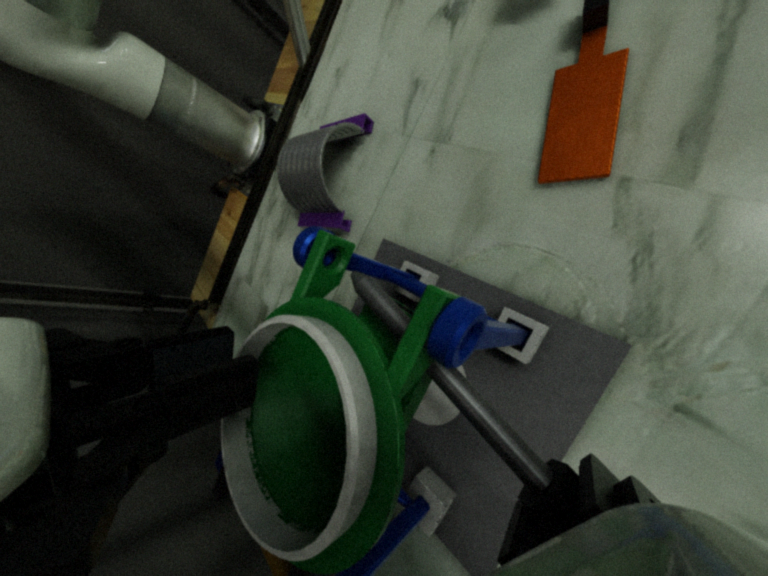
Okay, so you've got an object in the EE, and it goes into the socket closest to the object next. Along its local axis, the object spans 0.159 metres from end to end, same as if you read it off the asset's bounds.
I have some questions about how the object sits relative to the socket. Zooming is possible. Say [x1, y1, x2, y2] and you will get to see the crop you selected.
[280, 210, 390, 320]
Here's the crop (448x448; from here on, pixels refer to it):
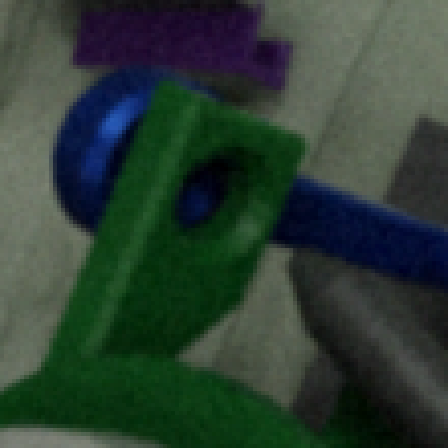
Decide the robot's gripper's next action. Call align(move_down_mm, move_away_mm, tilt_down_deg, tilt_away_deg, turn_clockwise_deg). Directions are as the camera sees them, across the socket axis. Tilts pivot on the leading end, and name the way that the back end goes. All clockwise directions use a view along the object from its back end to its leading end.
align(-0.9, -5.5, -15, -13, 0)
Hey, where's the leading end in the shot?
[298, 257]
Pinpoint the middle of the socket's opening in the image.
[224, 205]
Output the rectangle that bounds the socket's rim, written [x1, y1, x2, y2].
[175, 150, 269, 259]
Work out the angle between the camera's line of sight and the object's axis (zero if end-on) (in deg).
61.5°
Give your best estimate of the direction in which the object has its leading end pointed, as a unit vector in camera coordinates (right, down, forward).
[-0.64, -0.68, 0.37]
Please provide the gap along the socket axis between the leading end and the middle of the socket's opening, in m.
0.012 m
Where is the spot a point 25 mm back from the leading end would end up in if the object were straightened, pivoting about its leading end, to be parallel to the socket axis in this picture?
[423, 331]
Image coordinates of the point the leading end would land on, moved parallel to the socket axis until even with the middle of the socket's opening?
[245, 225]
